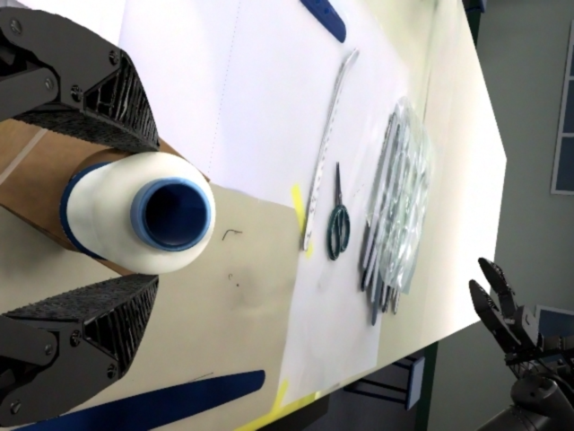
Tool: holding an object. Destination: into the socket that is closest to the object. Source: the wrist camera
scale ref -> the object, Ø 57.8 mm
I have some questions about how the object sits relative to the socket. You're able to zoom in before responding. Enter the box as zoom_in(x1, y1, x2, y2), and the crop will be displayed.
zoom_in(0, 130, 290, 420)
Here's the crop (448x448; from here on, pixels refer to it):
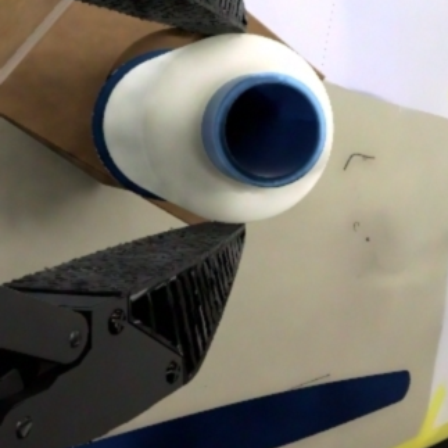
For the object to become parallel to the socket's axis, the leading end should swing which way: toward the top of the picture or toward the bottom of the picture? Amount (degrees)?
up, 13 degrees
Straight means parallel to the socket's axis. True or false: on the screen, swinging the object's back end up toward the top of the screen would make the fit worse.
True
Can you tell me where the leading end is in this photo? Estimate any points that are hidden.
(176, 125)
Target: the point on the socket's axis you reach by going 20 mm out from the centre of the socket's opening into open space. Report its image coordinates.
(195, 112)
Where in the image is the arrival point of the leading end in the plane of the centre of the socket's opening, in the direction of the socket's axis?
(165, 111)
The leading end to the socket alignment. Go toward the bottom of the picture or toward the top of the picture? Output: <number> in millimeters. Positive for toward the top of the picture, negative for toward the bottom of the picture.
3
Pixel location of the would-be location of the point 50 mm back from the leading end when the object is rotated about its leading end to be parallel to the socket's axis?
(204, 162)
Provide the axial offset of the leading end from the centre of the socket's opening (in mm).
24 mm
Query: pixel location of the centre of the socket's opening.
(185, 101)
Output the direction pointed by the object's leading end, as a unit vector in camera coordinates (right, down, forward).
[-0.54, -0.01, 0.84]
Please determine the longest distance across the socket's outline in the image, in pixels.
157 px
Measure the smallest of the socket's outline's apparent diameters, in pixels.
145 px
